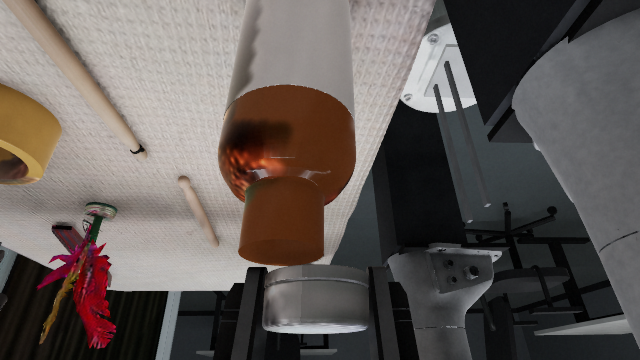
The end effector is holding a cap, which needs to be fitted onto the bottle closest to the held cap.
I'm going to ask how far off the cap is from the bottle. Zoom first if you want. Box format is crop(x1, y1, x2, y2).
crop(210, 130, 440, 360)
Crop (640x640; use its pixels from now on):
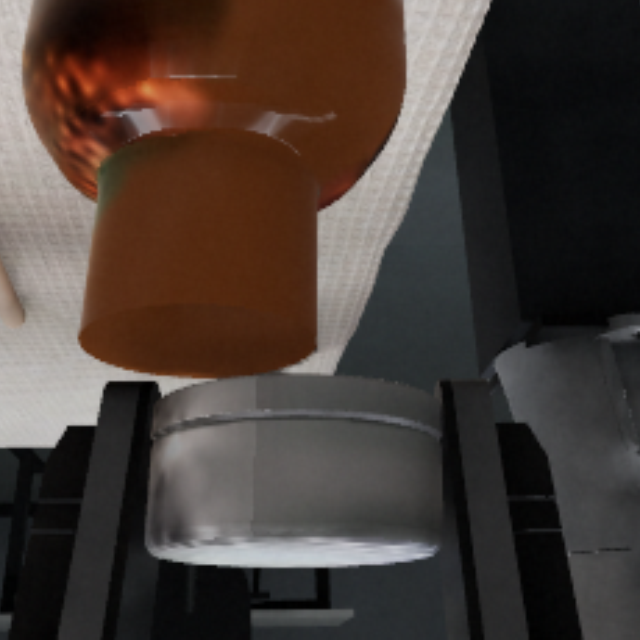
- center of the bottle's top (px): (198, 345)
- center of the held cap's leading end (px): (297, 410)
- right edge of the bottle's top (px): (317, 345)
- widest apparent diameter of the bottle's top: 240 px
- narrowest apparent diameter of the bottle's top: 74 px
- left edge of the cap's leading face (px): (153, 408)
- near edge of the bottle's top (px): (193, 303)
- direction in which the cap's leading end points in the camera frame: [0.00, -0.88, 0.48]
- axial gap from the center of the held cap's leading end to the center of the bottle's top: 9 mm
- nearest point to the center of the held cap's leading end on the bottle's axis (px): (196, 405)
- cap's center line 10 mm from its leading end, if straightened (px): (298, 483)
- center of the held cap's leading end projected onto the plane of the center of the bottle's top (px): (297, 350)
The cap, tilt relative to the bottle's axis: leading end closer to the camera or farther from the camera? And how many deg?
1.5 degrees closer
